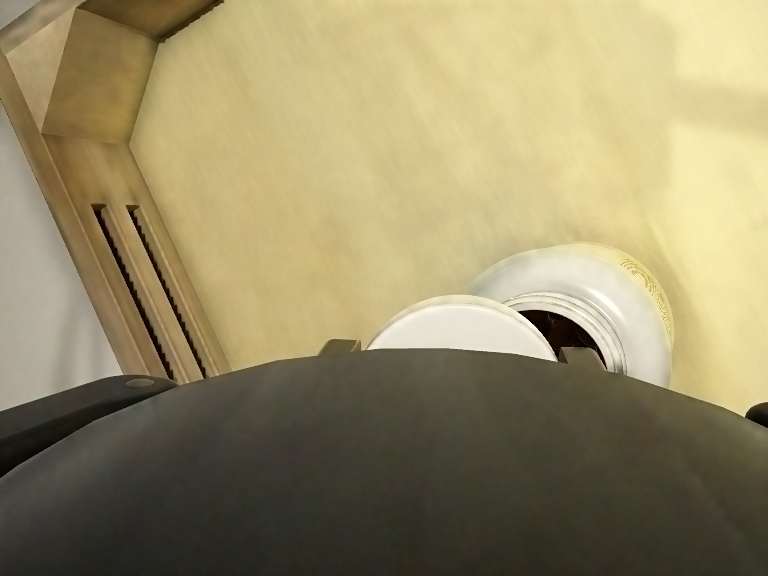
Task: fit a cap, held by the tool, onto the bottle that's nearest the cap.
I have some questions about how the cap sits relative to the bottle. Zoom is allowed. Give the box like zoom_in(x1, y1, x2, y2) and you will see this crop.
zoom_in(310, 90, 740, 520)
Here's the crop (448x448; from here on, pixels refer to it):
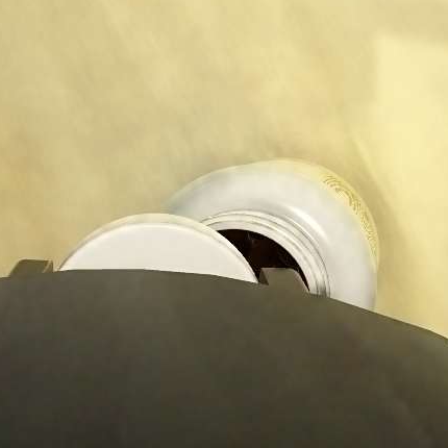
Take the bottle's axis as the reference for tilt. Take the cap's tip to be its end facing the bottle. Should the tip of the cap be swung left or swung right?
It should be swung right.
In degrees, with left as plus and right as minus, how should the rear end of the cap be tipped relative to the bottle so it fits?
+12.6°
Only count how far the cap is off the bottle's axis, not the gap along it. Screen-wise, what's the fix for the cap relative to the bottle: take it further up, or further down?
Take it further down on the screen.
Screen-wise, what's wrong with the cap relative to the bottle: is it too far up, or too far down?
It's too far up on the screen.
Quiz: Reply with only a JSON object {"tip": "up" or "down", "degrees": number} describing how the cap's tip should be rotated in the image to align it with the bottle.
{"tip": "down", "degrees": 2.4}
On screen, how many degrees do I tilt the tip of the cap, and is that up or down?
2.4°, down
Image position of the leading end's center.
(154, 321)
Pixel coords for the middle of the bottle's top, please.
(234, 303)
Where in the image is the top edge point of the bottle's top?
(235, 220)
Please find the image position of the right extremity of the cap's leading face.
(266, 322)
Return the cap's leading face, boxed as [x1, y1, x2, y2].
[46, 212, 266, 427]
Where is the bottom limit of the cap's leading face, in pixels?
(154, 427)
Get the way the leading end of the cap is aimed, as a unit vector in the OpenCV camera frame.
[0.10, -0.12, 0.99]
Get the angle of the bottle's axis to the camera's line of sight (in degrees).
13.3°
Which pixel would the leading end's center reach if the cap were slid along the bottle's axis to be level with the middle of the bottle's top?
(187, 294)
